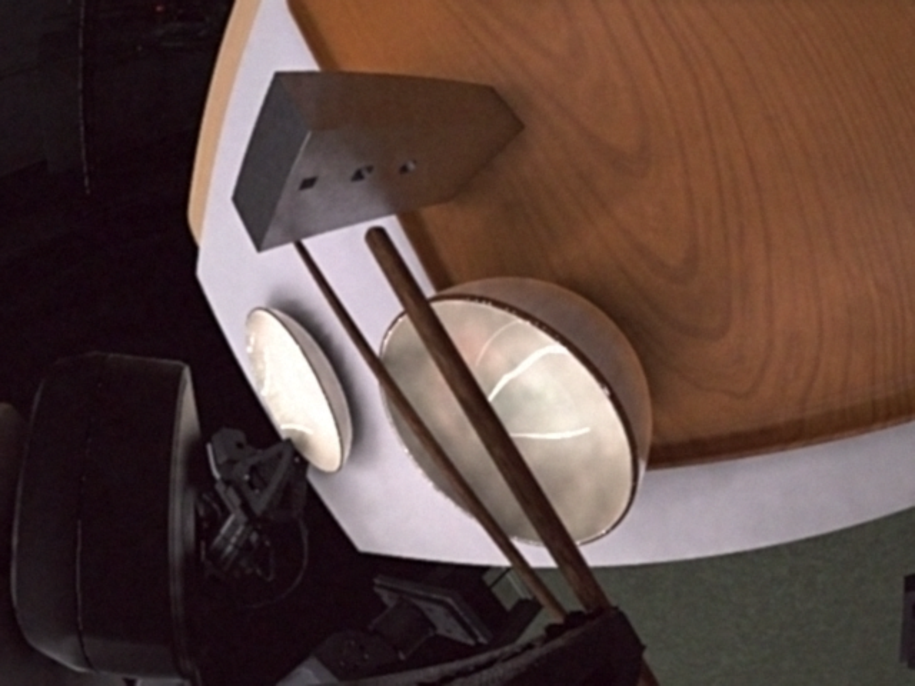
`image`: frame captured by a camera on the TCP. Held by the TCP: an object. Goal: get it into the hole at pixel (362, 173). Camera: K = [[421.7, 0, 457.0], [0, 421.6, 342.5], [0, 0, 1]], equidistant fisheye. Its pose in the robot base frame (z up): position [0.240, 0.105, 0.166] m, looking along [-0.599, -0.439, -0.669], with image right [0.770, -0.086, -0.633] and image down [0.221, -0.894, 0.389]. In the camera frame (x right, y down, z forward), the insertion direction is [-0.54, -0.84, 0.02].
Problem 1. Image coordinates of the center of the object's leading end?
(373, 232)
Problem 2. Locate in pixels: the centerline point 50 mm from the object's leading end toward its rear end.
(456, 374)
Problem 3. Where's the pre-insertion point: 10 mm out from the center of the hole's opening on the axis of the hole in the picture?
(377, 196)
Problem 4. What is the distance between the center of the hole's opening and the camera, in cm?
14.2 cm
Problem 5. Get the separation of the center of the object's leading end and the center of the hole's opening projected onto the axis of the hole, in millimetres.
22 mm
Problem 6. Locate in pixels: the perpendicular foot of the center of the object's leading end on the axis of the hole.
(395, 225)
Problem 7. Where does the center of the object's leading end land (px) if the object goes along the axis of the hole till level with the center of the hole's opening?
(339, 178)
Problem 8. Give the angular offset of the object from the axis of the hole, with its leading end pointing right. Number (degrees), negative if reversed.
1
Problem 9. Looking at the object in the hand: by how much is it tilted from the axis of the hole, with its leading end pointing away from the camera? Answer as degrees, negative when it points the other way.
16
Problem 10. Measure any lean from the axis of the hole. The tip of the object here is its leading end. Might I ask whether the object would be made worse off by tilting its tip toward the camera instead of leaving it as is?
No
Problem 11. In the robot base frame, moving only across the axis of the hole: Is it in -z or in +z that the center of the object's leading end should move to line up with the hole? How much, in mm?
-z, 9 mm
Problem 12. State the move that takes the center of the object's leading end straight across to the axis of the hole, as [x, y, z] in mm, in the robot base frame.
[0.3, 0.2, -8.8]
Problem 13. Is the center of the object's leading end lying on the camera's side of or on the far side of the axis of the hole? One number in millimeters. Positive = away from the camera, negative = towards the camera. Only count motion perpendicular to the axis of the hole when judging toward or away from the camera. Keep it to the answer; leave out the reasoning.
-6
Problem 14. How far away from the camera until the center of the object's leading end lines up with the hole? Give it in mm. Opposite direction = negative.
6
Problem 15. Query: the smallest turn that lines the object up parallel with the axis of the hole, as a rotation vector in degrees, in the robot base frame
[9, 7, -11]
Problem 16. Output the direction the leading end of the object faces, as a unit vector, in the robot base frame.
[-0.74, 0.65, -0.20]
